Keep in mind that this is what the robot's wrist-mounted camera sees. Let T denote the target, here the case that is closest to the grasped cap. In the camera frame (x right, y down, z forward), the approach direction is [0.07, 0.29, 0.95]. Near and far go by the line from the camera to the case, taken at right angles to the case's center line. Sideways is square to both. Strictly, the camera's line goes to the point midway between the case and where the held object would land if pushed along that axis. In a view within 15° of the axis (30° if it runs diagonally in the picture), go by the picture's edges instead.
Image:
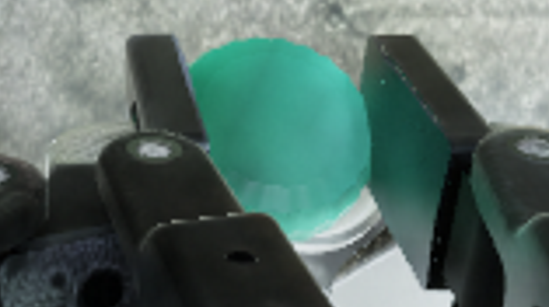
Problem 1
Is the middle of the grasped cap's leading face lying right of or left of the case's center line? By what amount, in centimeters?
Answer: left, 0.78 cm
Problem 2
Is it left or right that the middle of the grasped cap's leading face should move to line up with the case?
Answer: right
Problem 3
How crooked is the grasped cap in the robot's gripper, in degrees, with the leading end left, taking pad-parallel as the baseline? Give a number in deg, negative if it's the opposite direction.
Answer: 1
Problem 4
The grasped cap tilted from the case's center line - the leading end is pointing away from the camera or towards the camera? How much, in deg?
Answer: towards, 13°
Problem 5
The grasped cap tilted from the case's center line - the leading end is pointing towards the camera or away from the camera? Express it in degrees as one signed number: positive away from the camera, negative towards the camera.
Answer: -13
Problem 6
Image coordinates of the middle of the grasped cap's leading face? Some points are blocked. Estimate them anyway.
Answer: [260, 148]
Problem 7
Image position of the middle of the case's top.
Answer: [312, 160]
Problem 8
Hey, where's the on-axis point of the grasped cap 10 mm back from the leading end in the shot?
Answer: [274, 118]
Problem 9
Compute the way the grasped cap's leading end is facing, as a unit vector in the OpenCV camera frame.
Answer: [-0.04, 0.48, 0.88]
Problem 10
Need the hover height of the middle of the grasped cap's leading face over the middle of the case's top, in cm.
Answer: 0.69 cm
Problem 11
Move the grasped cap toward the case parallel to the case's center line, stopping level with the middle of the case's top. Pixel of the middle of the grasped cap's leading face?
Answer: [256, 158]
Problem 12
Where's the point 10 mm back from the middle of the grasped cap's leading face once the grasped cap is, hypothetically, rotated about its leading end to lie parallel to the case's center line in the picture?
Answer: [267, 131]
